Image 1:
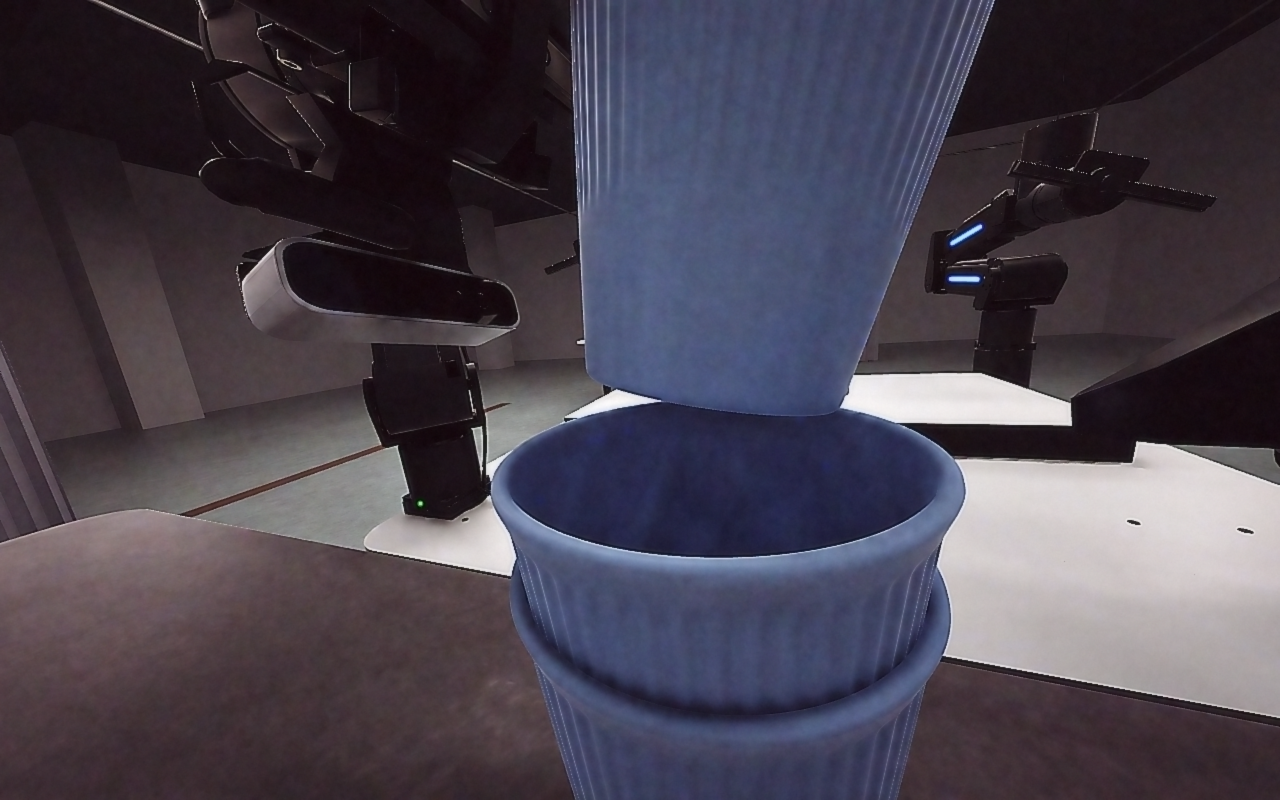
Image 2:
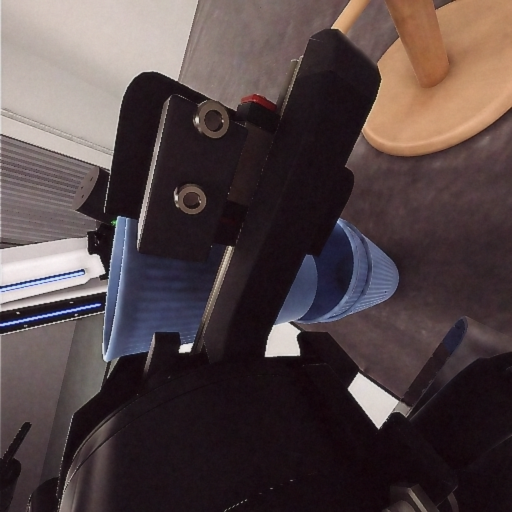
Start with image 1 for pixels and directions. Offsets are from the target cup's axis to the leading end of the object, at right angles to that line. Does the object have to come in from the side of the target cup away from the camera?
Yes
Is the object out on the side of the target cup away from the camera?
Yes
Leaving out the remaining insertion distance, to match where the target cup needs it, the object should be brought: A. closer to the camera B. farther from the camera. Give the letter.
A
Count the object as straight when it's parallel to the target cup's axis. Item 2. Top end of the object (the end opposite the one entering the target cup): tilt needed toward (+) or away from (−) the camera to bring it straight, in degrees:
2°
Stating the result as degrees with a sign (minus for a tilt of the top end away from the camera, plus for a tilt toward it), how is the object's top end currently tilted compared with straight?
-2°
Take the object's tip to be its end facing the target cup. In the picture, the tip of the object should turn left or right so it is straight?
right
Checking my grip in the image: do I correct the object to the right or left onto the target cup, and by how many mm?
Left, 1 mm
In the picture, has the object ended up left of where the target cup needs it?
No
